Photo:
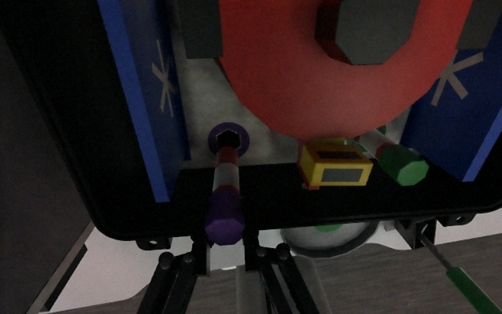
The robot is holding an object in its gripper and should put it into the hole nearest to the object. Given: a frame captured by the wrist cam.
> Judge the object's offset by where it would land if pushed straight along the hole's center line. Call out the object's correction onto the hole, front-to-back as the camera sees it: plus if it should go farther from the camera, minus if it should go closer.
-6 mm

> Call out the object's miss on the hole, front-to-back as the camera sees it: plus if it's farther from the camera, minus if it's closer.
+6 mm
